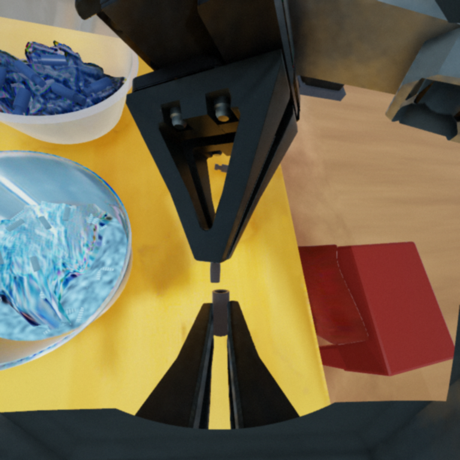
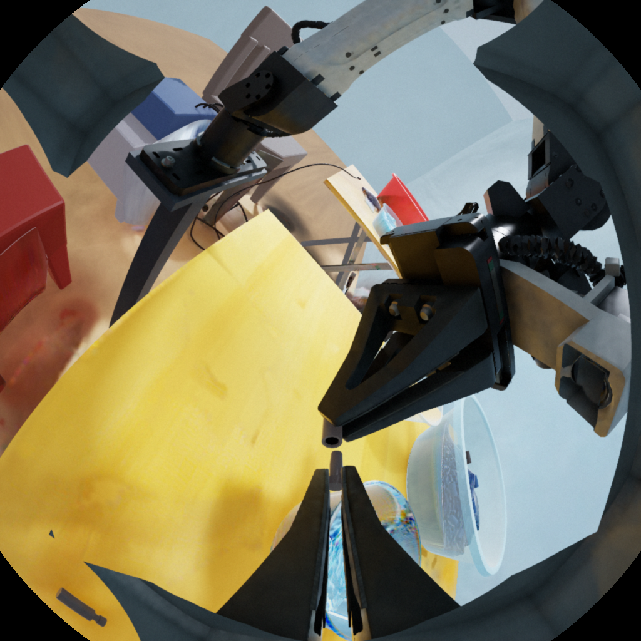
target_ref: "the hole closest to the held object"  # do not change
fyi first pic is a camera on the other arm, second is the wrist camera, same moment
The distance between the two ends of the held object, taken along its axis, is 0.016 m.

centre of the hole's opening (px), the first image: [220, 291]
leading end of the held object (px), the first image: [215, 282]
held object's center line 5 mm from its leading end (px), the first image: [215, 271]
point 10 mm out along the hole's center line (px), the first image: [221, 270]
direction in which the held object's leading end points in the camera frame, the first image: [-0.01, 1.00, -0.07]
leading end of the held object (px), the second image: [336, 453]
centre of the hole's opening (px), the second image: [332, 441]
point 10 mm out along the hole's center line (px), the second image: [330, 461]
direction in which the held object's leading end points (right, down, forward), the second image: [0.07, -0.42, 0.90]
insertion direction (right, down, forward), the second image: [0.08, -0.41, 0.91]
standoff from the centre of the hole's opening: 5 mm
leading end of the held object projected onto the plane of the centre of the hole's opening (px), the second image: [337, 445]
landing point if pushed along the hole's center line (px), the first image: [214, 291]
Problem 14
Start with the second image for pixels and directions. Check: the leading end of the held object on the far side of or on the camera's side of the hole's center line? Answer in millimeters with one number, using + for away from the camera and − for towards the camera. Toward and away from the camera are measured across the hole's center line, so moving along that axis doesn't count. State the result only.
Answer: +2
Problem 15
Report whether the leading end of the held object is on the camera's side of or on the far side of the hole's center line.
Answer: far side
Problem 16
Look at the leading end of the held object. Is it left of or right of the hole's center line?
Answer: right
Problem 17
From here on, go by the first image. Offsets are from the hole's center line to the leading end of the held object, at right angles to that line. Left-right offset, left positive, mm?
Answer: 3 mm
